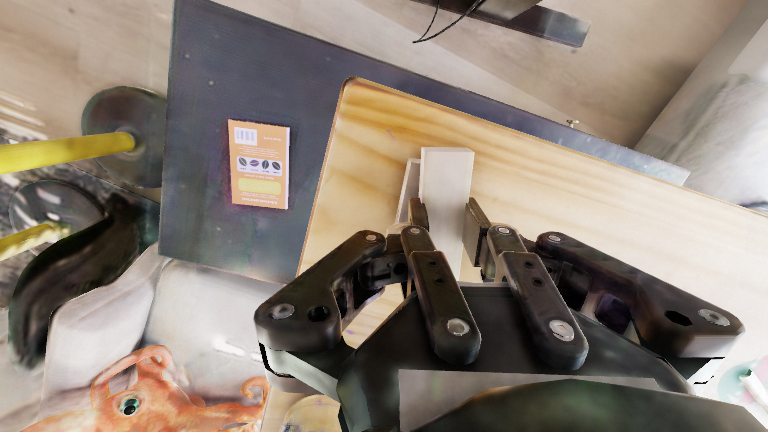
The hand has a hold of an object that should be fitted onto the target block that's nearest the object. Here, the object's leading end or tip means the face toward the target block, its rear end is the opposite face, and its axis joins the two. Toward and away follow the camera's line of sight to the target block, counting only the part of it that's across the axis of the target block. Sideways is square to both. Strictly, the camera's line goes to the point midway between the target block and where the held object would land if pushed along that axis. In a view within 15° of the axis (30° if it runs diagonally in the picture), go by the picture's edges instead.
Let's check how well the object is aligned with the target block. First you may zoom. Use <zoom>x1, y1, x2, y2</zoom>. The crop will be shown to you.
<zoom>300, 60, 590, 350</zoom>
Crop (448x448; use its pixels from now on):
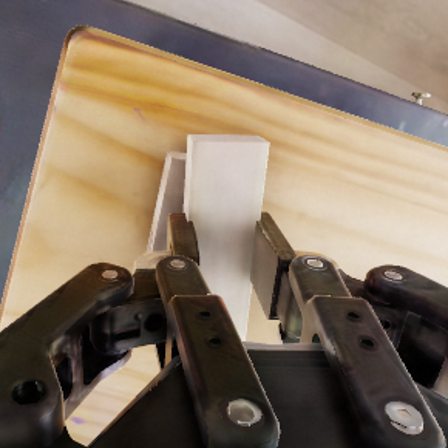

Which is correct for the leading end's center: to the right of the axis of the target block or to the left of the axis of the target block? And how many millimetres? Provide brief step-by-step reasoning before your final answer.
Leading end at x=214, y=236, target block at x=182, y=259
Gap along the axis ≈ 1.2 mm
Pushed straight on, it lands at x=213, y=234
Its miss has a component of 38.3 px to the right
Scale that way ≈ 2.66 px/mm
Offset = 38.3 / 2.66 = 14.4 mm
Final answer: right, 14.4 mm

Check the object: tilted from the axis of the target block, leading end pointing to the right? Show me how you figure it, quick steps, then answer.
Leading end at x=214, y=236
10 mm back along its center line: x=218, y=246
If it were straight, that would be at x=219, y=246
The difference has a component of 0.9 px to the left
At about 2.86 px/mm, that's 0.9 / 2.86 = 0.3 mm
Its rear end leans asin(0.3 / 10) = 2° that way, so its leading end points to the right
Final answer: yes

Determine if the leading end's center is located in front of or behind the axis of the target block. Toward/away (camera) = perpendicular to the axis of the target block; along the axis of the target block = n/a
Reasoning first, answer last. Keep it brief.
Leading end at x=214, y=236, target block at x=182, y=259
Gap along the axis ≈ 1.2 mm
Pushed straight on, it lands at x=213, y=234
Its miss has a component of 10.3 px toward the viewer
Scale that way ≈ 2.42 px/mm
Offset = 10.3 / 2.42 = 4.3 mm
Final answer: in front

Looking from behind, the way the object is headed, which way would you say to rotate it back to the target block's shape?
Clockwise.

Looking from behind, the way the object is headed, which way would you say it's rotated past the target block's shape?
Counterclockwise.

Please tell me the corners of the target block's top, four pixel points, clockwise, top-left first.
x=171, y=156, x=239, y=168, x=192, y=346, x=132, y=338

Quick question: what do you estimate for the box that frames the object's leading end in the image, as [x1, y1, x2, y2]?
[176, 134, 258, 323]

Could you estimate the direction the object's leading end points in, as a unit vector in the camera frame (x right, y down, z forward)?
[0.01, -0.36, 0.93]
